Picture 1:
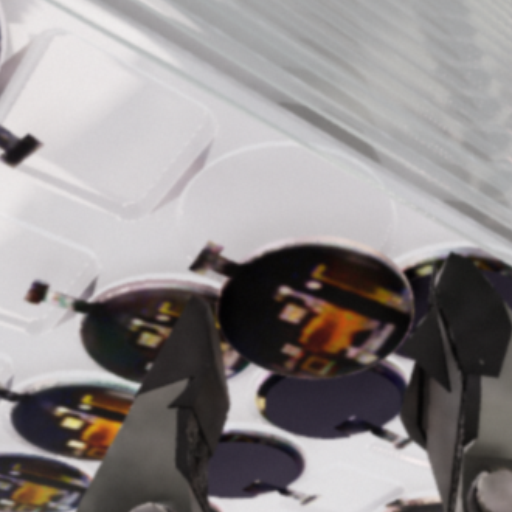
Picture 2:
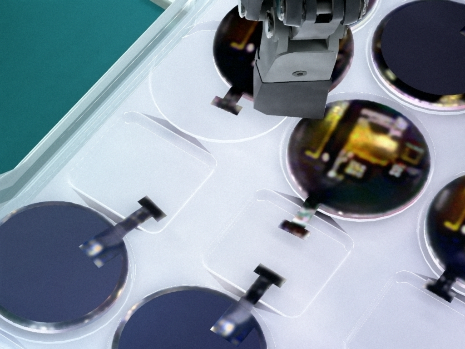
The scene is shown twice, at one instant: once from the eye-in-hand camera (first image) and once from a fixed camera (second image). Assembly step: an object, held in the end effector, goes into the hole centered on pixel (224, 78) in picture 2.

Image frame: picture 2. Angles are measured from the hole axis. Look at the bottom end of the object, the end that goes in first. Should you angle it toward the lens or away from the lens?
toward

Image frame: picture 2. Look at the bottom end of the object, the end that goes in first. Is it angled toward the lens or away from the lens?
away

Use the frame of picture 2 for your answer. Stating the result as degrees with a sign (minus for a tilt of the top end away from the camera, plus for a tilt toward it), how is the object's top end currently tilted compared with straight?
+1.7°

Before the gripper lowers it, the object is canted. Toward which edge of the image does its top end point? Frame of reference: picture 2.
Left

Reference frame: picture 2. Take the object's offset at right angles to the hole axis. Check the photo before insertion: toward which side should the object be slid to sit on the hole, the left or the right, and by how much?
The left, 18 mm

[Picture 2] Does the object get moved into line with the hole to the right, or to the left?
left

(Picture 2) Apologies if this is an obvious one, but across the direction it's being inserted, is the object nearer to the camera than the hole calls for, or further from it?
further
